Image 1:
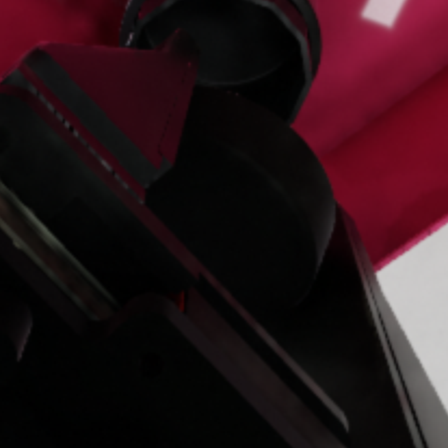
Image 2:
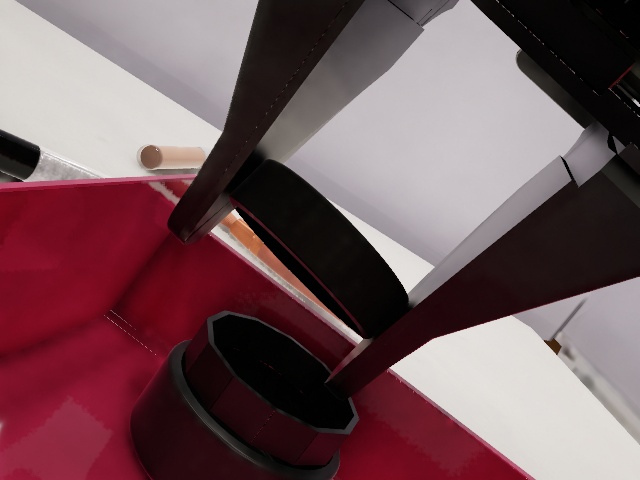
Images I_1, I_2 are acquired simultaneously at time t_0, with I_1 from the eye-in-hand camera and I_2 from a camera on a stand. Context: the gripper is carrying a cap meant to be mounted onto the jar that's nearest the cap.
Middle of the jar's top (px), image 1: (217, 73)
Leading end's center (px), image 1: (222, 180)
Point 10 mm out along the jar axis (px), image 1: (214, 99)
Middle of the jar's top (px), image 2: (284, 369)
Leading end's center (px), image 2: (297, 270)
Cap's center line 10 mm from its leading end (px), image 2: (327, 240)
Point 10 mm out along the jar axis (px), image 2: (309, 335)
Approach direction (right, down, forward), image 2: [-0.57, 0.80, 0.20]
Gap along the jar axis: 18.2 mm
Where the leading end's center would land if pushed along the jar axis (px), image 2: (254, 331)
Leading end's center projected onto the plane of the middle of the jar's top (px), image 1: (227, 126)
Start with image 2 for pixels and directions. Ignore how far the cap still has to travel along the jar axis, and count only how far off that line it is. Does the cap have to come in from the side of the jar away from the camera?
Yes
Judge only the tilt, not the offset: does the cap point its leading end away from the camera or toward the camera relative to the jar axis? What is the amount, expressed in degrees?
Toward, 19 degrees
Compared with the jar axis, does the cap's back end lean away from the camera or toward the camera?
Away
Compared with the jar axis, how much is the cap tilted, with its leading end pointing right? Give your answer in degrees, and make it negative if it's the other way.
-9
